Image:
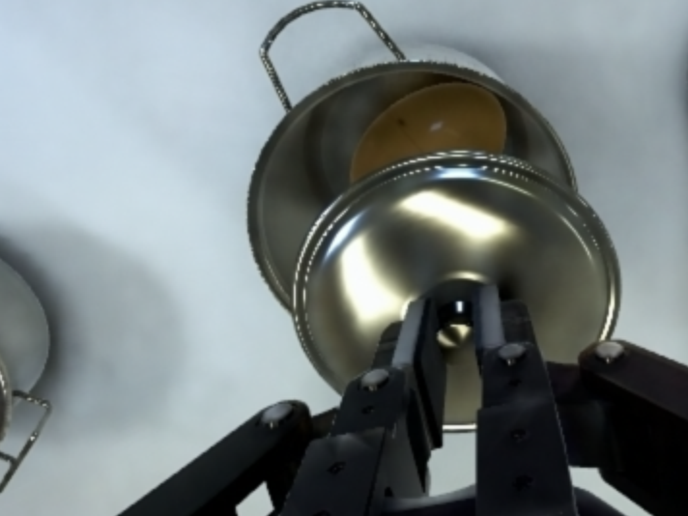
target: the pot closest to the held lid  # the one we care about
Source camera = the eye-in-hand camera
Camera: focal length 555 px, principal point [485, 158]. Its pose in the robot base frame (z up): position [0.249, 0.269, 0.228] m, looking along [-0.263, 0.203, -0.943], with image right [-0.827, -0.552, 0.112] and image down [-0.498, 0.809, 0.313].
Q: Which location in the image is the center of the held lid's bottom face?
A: [459, 304]

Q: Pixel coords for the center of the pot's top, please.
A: [418, 225]

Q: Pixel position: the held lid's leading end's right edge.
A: [621, 294]

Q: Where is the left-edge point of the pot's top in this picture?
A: [247, 238]

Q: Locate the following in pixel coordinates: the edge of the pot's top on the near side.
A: [405, 59]

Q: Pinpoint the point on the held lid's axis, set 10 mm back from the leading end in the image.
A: [459, 326]

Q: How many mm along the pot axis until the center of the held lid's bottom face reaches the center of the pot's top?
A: 5 mm

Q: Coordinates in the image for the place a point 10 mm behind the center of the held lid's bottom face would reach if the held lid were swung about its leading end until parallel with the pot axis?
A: [461, 325]

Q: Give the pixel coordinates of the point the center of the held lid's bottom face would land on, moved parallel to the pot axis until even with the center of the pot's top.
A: [457, 295]

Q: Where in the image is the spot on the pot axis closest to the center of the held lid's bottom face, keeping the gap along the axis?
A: [418, 233]

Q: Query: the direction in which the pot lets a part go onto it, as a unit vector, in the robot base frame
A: [0.00, 0.00, -1.00]

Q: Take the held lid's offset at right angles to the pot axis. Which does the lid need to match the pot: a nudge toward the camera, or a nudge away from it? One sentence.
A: It needs a nudge toward the camera.

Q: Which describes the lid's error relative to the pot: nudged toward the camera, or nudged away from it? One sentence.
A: It's nudged away from the camera.

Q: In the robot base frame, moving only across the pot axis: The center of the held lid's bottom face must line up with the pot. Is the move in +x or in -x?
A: +x

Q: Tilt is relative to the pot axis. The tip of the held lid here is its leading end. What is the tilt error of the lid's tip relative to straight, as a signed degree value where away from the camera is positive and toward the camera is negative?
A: -2°

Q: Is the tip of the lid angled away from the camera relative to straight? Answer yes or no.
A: no

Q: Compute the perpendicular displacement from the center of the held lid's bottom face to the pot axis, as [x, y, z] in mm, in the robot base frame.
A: [22.3, -13.8, 0.0]

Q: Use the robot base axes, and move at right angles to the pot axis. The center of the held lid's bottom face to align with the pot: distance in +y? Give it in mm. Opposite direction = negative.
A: -14
